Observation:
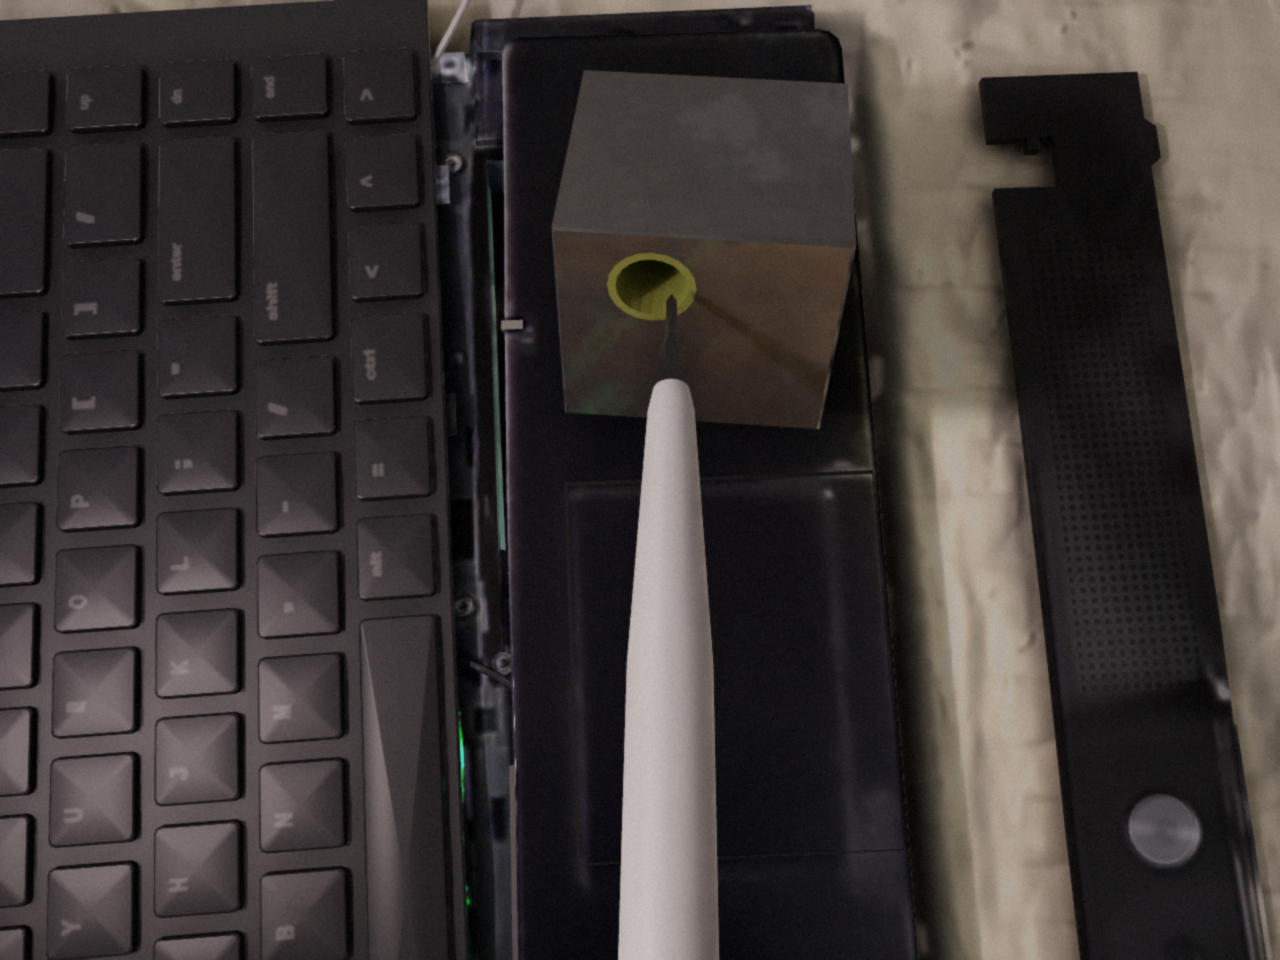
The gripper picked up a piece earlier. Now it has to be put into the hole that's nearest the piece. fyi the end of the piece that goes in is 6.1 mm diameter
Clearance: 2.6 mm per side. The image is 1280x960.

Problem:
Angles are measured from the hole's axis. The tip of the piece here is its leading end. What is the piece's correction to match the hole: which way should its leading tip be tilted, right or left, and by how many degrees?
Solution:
Right, 3.8 degrees
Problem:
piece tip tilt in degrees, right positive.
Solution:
-3.8
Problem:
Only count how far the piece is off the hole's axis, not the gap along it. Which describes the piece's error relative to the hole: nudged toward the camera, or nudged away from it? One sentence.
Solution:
It's nudged toward the camera.
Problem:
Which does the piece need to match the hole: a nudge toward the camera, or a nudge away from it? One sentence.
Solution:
It needs a nudge away from the camera.
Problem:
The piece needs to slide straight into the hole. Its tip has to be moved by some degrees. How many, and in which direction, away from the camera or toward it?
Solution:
2.5 degrees, away from the camera.
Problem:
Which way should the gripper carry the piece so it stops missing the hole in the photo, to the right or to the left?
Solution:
It should carry it to the left.
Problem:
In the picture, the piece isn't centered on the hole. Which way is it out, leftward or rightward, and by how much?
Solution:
Rightward, 3 mm
